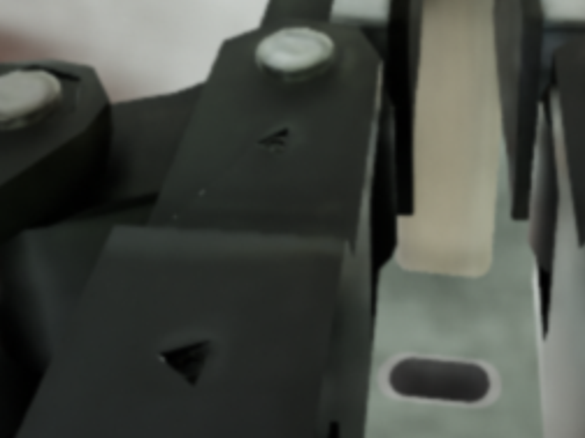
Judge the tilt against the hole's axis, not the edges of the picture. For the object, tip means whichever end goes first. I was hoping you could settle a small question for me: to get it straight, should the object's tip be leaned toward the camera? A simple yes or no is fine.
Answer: No
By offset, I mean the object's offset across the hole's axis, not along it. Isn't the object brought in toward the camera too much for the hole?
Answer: No
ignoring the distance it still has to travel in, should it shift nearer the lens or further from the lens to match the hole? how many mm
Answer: nearer the lens, 9.6 mm
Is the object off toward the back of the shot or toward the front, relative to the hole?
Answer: Toward the back
